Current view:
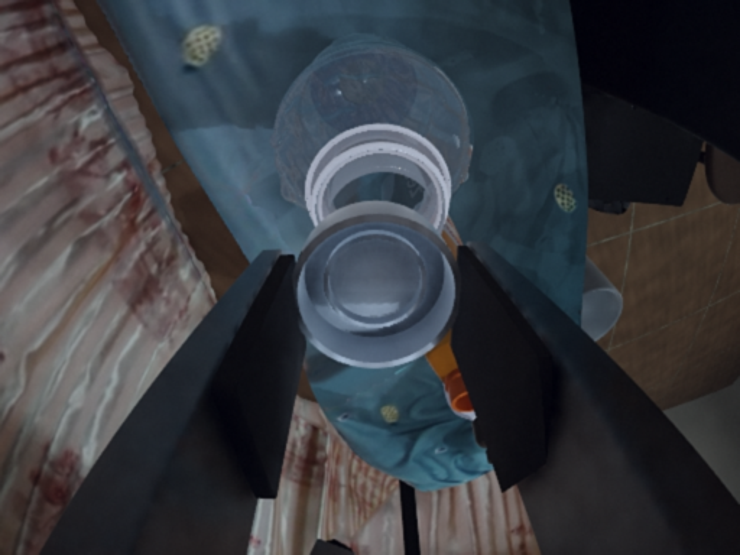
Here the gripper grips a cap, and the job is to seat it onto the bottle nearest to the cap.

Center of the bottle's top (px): [382, 222]
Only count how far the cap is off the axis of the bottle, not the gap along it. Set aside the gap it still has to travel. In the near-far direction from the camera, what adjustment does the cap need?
Move it nearer the camera.
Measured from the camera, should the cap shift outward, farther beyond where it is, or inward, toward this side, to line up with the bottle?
Inward
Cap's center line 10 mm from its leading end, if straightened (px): [376, 304]
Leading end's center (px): [374, 274]
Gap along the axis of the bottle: 10.0 mm
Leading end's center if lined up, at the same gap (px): [385, 246]
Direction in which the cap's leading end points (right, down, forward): [-0.03, -0.41, 0.91]
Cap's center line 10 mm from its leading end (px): [376, 294]
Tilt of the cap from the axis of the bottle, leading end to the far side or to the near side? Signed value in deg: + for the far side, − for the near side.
14
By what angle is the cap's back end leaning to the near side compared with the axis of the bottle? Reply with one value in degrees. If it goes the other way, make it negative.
14
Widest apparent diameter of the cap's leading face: 150 px
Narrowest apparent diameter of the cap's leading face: 137 px
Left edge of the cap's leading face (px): [300, 281]
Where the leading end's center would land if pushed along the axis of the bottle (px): [372, 249]
